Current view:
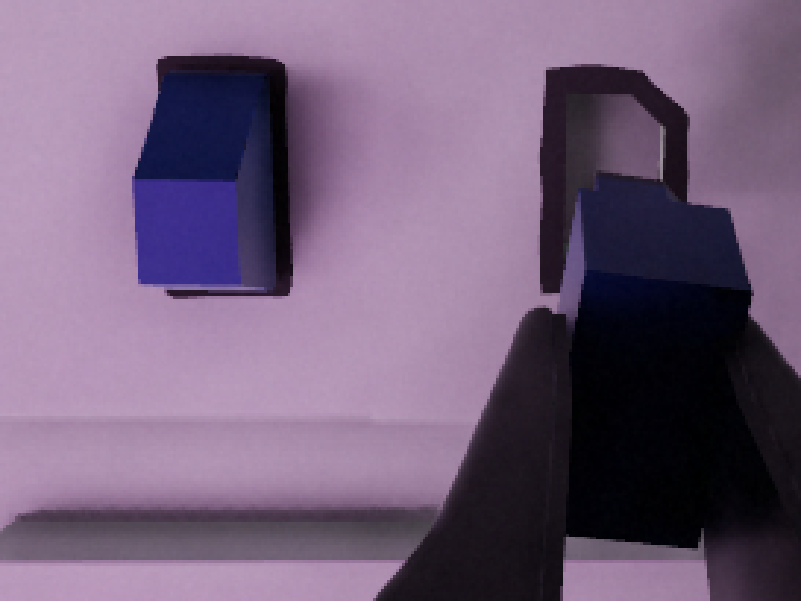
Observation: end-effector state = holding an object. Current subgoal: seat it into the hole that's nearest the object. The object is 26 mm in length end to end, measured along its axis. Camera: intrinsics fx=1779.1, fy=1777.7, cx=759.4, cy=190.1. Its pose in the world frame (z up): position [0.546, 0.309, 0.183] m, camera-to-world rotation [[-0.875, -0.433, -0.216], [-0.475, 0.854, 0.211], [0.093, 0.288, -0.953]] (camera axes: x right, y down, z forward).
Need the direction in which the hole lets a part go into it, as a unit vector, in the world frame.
[0.00, 0.00, -1.00]
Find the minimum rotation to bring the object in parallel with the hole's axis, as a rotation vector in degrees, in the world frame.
[3, 3, 0]
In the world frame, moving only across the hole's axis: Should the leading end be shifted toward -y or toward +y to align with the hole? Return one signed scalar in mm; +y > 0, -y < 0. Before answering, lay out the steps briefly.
Move to the right ≈ -0.5 mm, along [-0.86, -0.51, 0.00]
Move away from the viewer ≈ -0.1 mm, along [-0.51, 0.86, 0.00]
y: -0.5 × -0.51 + -0.1 × 0.86 = 0.2 mm
Final answer: 0.2
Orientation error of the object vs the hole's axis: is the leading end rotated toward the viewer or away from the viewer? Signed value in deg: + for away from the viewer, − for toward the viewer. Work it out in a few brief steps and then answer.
Leading end at (625, 267)
20 mm back along its center line: (638, 373)
If it were straight, that would be at (630, 356)
The difference has a component of 18.1 px away from the viewer
At about 12.5 px/mm, that's 18.1 / 12.5 = 1.4 mm
Its tail end leans asin(1.4 / 20) = 4° that way, so its leading end points toward the viewer
Final answer: -4
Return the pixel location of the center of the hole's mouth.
(614, 184)
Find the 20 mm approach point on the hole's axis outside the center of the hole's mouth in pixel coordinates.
(617, 249)
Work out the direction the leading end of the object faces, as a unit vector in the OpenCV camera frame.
[-0.12, -0.35, 0.93]
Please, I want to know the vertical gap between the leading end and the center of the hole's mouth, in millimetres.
24.7
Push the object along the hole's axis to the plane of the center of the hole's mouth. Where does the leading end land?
(619, 184)
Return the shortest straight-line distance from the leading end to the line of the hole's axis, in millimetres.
0.5
